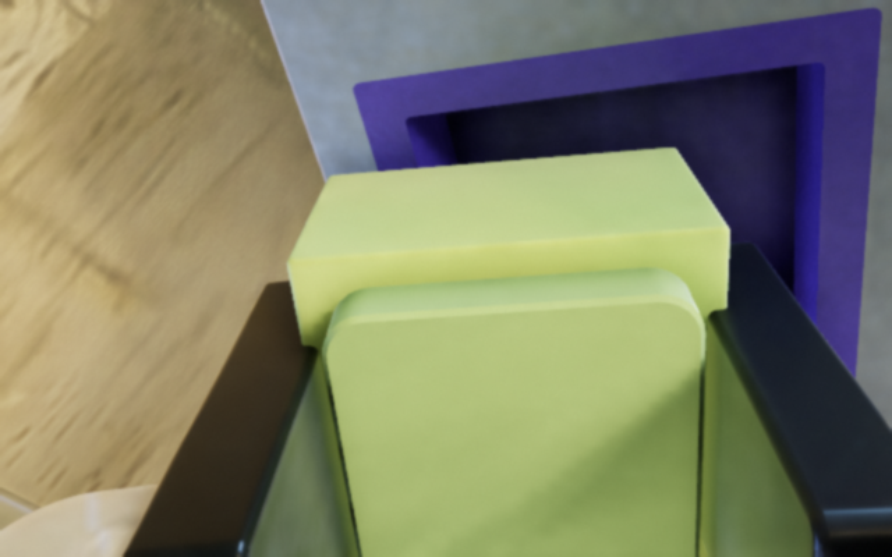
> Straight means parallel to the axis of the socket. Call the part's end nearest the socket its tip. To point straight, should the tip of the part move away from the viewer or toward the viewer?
toward

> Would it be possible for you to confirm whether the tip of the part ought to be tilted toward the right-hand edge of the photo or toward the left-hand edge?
It ought to be tilted toward the right-hand edge.

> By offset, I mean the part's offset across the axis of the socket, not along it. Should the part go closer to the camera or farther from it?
Closer

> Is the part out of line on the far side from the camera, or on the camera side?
On the far side from the camera, 3.7 mm.

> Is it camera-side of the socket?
No.

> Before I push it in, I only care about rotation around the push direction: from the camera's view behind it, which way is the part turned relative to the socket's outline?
Clockwise

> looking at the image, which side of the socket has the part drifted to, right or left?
left

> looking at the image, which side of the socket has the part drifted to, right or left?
left
